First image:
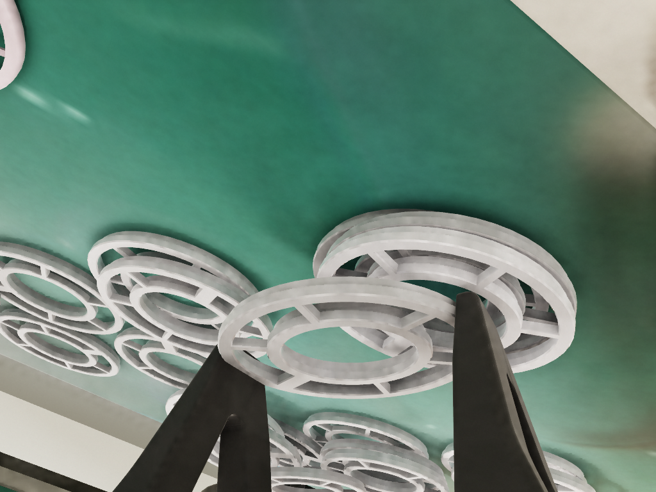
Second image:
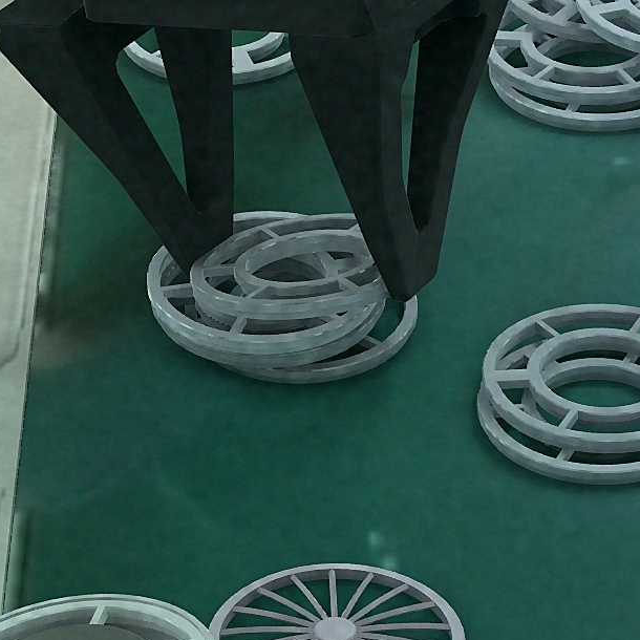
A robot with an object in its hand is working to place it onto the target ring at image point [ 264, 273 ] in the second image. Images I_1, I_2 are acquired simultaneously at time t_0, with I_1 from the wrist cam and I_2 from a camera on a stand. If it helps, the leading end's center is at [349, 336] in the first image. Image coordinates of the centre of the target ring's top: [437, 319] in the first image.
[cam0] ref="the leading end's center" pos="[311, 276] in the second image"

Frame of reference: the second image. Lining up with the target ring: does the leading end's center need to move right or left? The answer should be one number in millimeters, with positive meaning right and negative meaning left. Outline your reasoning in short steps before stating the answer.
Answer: Leading end at [311, 276], target ring at [264, 273]
Gap along the axis ≈ 7.7 mm
Pushed straight on, it lands at [311, 305]
Its miss has a component of 46.7 px right
Scale that way ≈ 4.52 px/mm
Offset = 46.7 / 4.52 = 10.3 mm
So: -10.3

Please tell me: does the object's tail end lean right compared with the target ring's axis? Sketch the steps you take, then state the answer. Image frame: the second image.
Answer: Leading end at [311, 276]
10 mm back along its center line: [305, 233]
If it were straight, that would be at [310, 237]
The difference has a component of 5.3 px left
At about 4.59 px/mm, that's 5.3 / 4.59 = 1.2 mm
Its tail end leans asin(1.2 / 10) = 7° that way, so its leading end points right
So: no

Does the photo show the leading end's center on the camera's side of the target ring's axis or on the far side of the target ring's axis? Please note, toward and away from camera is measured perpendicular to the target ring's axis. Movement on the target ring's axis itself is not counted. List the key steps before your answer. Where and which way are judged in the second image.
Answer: The second image: leading end at [311, 276], target ring at [264, 273]
The first image: leading end at [349, 336], target ring at [437, 319]
Let g be the gap along the axis, d the offset away from the second image's camera, and s the offset to the right in the second image
s ≈ 10.3 mm
In the second image it looks -0.8 mm out along the axis: 0.84 g + 0.55 d = -0.8
In the first image it looks -16.8 mm across the axis (right is positive): 0.81 d - 0.59 s = -16.8
Solving: g = 7.7 mm, d = -13.2 mm
So: camera's side

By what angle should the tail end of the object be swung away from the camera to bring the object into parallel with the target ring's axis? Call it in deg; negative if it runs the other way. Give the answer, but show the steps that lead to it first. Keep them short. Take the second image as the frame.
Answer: If it were straight, the object would be seen about 57° from end-on
It's seen about 69° from end-on
Its tail end leans 69 - 57 = 12° away from the camera, so its leading end points towards the camera
So: -12

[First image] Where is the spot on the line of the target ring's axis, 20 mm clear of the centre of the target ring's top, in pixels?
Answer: [419, 411]

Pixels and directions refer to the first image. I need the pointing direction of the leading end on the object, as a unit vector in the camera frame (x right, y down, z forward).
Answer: [0.03, -0.84, 0.54]

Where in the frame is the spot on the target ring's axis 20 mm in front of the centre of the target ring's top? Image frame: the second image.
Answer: [263, 197]

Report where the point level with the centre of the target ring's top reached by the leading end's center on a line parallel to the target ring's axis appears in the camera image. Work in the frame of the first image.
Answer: [357, 304]
